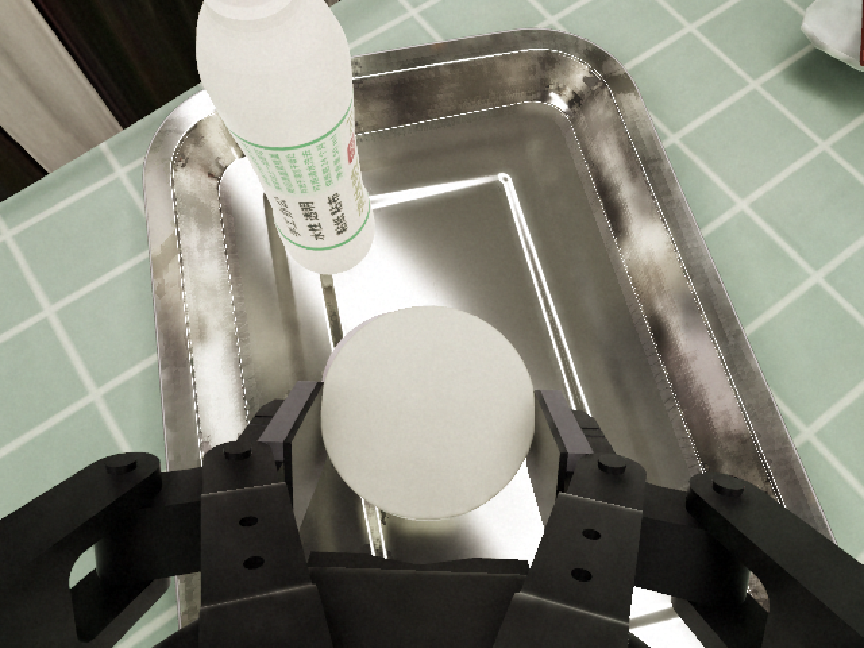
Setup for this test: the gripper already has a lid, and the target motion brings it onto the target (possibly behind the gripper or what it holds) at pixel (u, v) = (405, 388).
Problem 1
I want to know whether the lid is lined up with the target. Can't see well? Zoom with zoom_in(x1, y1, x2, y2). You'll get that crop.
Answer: zoom_in(310, 270, 650, 610)
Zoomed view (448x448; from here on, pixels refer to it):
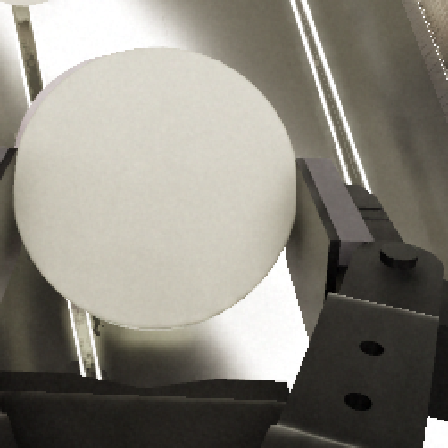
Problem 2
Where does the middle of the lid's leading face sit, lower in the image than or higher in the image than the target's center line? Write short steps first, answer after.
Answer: Bottom at x=155, y=190, target at x=126, y=156
Gap along the axis ≈ 1.2 mm
Pushed straight on, it lands at x=155, y=191
Its miss has a component of 35.5 px toward the bottom of the picture
Scale that way ≈ 4.89 px/mm
Offset = 35.5 / 4.89 = 7.3 mm
=> lower
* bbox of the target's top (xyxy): [14, 52, 237, 270]
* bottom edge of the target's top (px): x=124, y=271
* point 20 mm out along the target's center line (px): x=122, y=129
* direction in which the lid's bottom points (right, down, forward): [0.00, 0.33, 0.94]
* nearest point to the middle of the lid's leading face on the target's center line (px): x=125, y=154
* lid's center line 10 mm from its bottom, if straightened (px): x=155, y=179
